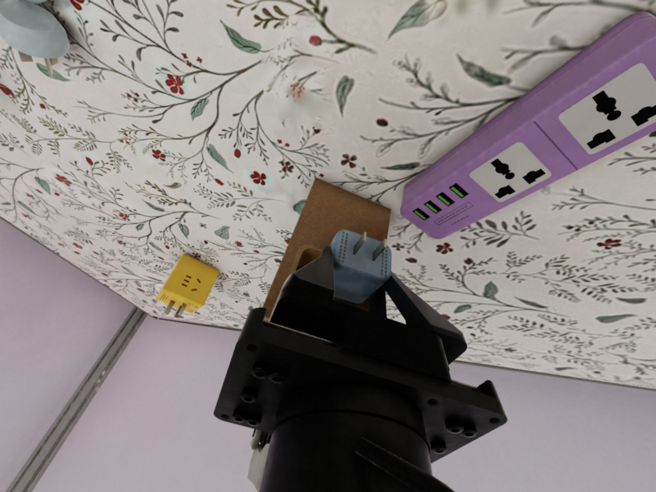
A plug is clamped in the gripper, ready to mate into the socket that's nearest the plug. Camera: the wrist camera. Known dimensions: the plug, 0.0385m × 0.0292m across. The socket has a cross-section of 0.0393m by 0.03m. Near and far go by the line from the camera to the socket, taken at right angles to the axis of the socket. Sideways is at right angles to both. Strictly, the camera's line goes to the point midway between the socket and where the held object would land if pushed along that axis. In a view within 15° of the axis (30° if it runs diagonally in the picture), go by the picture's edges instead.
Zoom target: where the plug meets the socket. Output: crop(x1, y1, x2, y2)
crop(260, 210, 420, 370)
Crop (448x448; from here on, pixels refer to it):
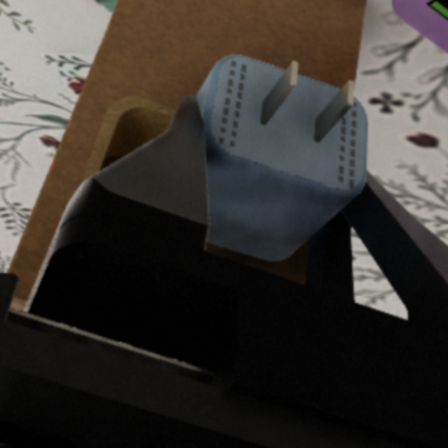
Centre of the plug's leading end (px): (228, 198)
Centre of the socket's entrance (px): (180, 171)
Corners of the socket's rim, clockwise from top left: (125, 99), (260, 151), (238, 248), (91, 193)
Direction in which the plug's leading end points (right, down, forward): [-0.31, 0.53, 0.79]
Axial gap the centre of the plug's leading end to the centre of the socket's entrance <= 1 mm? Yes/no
Yes
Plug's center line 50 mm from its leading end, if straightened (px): (310, 95)
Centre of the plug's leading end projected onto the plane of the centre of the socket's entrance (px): (227, 199)
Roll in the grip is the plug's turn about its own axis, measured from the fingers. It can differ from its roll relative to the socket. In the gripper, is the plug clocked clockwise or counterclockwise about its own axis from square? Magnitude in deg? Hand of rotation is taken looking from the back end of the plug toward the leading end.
Counterclockwise, 2.4 degrees
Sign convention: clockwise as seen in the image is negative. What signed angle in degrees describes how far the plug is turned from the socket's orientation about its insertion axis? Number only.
4.6
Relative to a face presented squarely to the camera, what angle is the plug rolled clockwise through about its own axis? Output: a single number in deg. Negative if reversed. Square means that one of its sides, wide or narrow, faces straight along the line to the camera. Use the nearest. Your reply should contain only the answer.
-26.7
